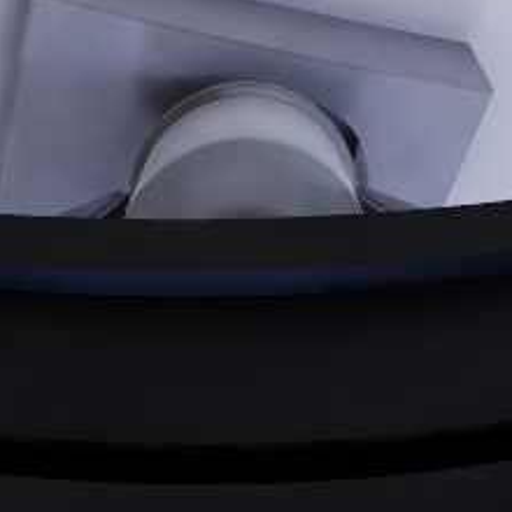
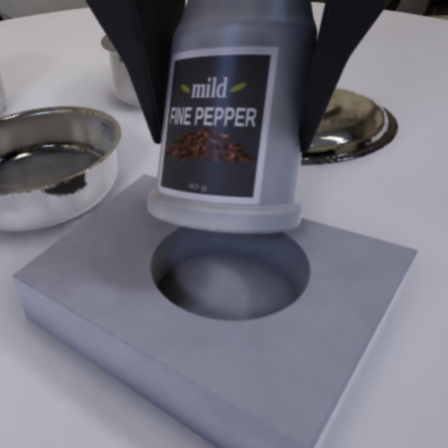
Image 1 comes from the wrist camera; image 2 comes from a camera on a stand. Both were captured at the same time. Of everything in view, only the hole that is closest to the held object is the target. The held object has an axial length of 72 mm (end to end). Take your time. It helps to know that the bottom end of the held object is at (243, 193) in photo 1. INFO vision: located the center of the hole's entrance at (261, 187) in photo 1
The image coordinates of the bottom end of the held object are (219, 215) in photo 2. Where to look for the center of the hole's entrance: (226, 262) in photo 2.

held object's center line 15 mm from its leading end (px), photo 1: (244, 209)
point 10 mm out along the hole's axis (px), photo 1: (263, 214)
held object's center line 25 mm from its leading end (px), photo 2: (230, 134)
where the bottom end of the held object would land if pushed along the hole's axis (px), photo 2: (218, 245)
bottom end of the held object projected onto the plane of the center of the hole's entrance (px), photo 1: (241, 159)

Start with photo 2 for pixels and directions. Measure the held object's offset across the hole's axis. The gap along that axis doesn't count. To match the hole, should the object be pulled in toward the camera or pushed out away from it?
Pulled in

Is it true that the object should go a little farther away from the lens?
No

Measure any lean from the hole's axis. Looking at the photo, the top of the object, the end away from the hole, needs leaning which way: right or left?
left

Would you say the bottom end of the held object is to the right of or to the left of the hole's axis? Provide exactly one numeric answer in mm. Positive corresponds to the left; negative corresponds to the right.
+2.7

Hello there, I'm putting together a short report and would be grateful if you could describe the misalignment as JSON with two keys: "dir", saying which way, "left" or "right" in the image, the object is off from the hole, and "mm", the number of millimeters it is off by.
{"dir": "left", "mm": 2.7}

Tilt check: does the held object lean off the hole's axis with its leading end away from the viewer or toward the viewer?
toward

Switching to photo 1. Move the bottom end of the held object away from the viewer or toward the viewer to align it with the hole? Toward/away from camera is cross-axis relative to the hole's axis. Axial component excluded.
away

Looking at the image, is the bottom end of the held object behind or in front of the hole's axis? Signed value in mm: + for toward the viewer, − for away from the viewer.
+7.8
